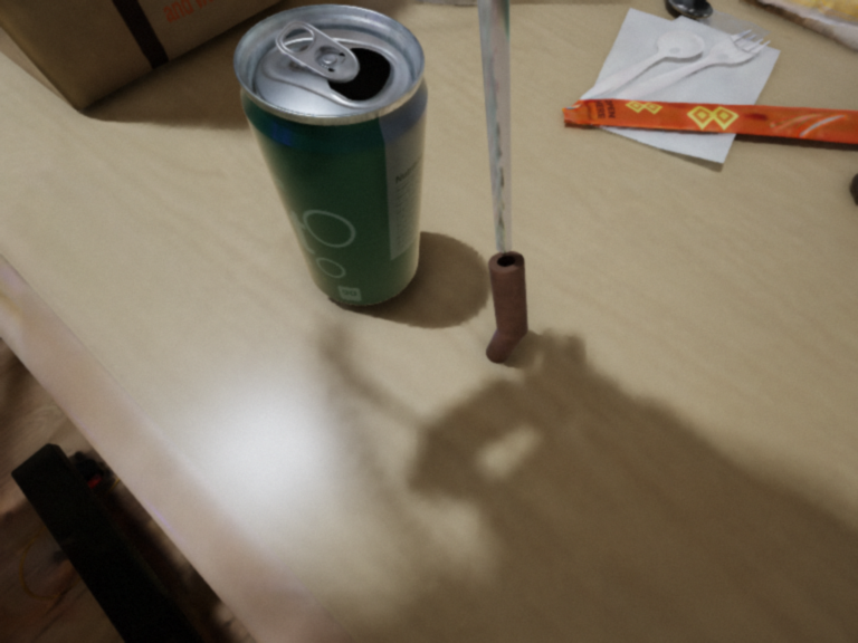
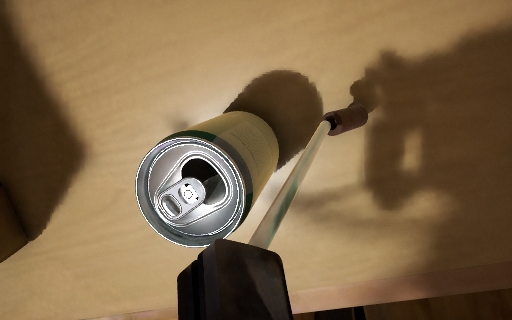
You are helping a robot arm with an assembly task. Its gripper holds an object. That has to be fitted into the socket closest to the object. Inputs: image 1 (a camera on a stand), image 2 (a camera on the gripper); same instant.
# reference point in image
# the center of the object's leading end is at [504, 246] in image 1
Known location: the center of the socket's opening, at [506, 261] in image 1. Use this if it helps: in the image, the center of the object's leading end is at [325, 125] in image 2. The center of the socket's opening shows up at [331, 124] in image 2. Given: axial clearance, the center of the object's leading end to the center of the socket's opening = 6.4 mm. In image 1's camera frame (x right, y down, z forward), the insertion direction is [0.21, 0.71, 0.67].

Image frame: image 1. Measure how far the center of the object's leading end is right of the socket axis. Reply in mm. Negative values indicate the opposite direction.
0

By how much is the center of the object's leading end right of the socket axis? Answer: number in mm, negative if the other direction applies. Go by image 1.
0

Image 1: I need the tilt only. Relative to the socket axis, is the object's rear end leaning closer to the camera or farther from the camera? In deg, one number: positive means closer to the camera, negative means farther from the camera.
19.5

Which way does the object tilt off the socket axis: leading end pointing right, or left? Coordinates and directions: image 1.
left

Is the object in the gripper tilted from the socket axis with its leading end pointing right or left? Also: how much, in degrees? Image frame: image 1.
left, 1.8 degrees
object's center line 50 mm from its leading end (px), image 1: [498, 119]
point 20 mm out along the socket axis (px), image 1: [501, 211]
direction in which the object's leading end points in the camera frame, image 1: [0.20, 0.44, 0.88]
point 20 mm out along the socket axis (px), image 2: [313, 129]
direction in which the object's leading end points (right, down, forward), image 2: [0.34, -0.41, 0.85]
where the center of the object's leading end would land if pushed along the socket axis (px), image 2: [331, 124]
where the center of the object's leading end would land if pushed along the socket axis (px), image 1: [505, 261]
